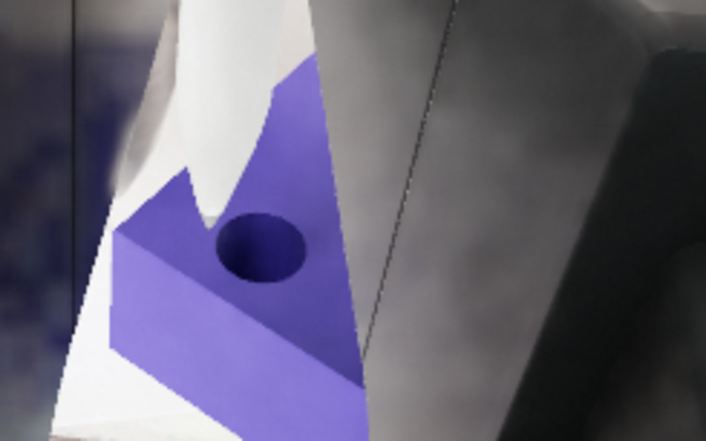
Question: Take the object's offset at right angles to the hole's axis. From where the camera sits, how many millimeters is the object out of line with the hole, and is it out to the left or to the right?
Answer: 6.7 mm, to the left

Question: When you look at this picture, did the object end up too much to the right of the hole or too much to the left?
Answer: left

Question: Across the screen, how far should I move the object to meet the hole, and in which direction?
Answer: 6.7 mm to the right

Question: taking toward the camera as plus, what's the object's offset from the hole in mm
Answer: +9.8 mm

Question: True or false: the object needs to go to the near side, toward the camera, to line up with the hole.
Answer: False

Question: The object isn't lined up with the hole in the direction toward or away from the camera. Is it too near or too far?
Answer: Too near
